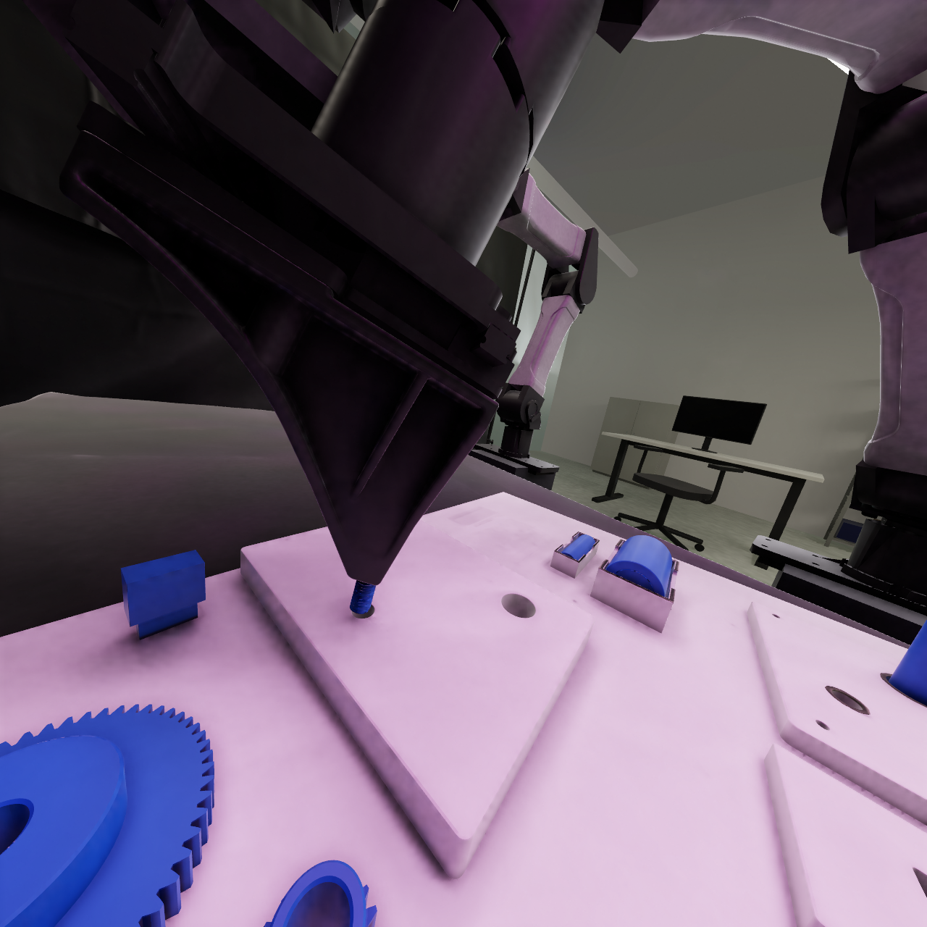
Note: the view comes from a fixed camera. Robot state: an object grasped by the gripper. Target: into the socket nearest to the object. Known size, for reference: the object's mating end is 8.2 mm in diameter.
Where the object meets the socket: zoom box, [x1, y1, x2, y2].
[310, 540, 410, 640]
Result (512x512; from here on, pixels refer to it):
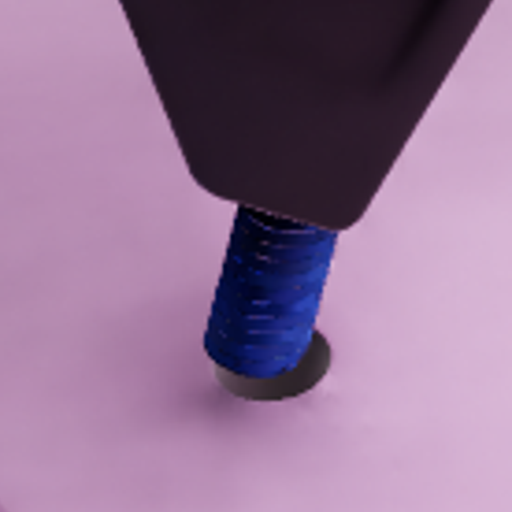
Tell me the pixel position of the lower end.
[255, 345]
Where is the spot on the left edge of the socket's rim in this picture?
[215, 358]
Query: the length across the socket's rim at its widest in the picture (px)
116 px
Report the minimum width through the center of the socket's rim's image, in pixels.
78 px
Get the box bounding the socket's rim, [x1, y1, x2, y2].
[215, 318, 330, 398]
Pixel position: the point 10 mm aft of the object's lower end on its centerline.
[284, 238]
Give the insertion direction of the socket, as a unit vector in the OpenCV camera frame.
[-0.17, 0.96, 0.23]
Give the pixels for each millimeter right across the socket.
12.7
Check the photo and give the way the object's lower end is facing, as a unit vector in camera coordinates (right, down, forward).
[-0.30, 0.94, 0.18]
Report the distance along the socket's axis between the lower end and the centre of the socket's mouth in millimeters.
3.4 mm
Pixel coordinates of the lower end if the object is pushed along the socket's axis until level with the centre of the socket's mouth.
[251, 381]
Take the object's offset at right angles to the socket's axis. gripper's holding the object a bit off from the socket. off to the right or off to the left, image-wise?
to the left
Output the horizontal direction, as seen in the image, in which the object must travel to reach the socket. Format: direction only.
right
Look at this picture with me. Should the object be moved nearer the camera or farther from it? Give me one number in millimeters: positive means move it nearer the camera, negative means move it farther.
-2.7 mm
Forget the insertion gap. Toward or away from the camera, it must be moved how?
Away from the camera
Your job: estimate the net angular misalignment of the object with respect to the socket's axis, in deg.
8°
